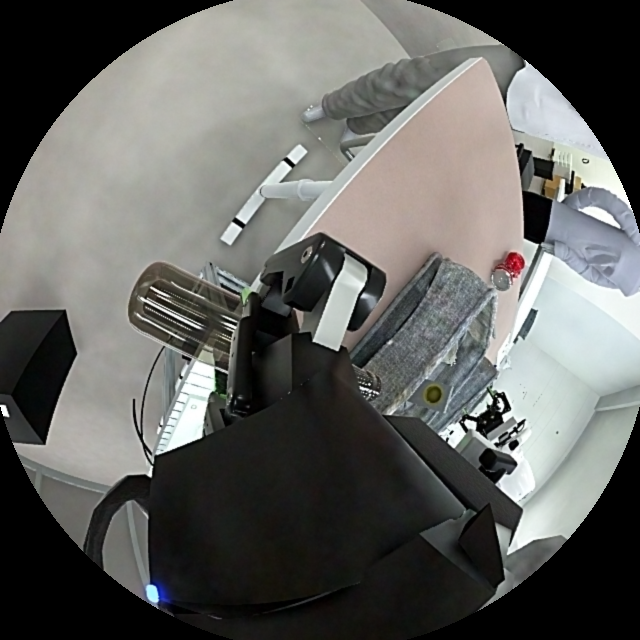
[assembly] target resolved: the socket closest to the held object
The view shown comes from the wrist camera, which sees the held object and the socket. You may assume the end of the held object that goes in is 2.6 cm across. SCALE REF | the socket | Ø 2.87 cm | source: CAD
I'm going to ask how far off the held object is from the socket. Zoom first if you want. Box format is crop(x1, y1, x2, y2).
crop(330, 320, 480, 470)
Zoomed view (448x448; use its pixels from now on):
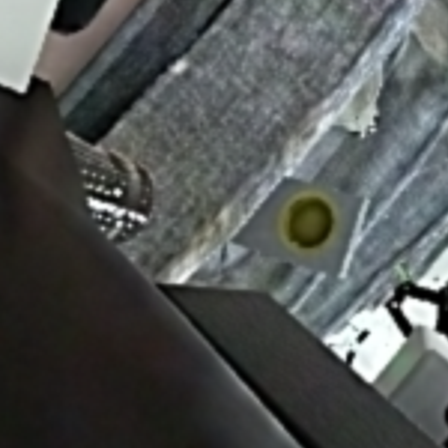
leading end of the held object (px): [128, 205]
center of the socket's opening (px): [308, 222]
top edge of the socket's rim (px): [313, 196]
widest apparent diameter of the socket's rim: 53 px
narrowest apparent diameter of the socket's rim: 48 px
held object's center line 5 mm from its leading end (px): [115, 201]
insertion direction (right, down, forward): [0.67, 0.33, 0.66]
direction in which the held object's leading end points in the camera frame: [0.85, 0.40, 0.33]

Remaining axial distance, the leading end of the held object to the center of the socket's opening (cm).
Unclear at this size: about 19.50 to 23.50 cm. A closer look would settle it.
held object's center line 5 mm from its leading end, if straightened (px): [120, 204]
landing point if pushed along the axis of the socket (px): [305, 235]

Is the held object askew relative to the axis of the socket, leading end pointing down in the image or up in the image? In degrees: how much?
Hard to tell from this view: probably between 22.0 degrees up and 24.0 degrees down. I'd look again from closer, or from another side.

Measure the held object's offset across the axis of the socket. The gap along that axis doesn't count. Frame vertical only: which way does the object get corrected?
Toward the top

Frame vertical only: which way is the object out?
Toward the bottom

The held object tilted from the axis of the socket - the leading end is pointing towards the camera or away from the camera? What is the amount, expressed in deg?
Can't tell exactly from this view: probably between 52.0 degrees towards and 2.0 degrees towards. A closer look or another angle would help.
